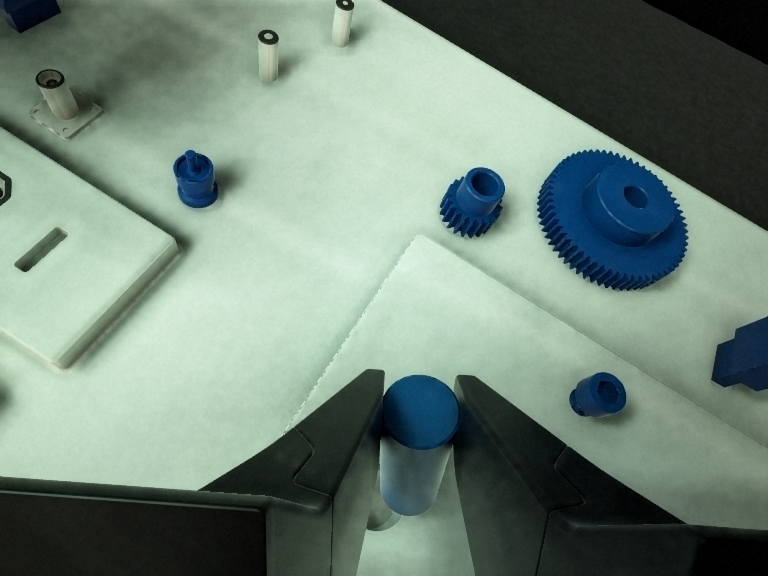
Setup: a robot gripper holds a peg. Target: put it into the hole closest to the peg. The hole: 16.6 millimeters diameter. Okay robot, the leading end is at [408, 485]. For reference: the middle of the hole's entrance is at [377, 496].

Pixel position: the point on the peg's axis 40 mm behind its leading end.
[417, 427]

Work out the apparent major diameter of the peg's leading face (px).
60 px

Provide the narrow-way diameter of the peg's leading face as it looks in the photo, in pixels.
57 px

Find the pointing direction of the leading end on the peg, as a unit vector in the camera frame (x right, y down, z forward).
[-0.01, 0.62, 0.79]

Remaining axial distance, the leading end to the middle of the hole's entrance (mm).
Can't tell exactly when looking along the axis: about 0 to 7 mm. A look from the side would settle it.

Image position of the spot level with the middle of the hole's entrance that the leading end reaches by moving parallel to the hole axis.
[405, 486]

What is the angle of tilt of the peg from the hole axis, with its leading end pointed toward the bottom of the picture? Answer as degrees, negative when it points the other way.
14

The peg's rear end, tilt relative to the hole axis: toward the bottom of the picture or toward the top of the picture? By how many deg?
Up, 14°

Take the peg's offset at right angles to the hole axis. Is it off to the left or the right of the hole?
right

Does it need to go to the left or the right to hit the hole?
left

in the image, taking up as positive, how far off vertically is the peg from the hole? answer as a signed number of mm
+2.6 mm

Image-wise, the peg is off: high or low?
High

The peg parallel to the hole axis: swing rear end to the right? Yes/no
Yes

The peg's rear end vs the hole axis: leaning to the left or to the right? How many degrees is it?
Left, 11°

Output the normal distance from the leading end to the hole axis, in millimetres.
8.4 mm
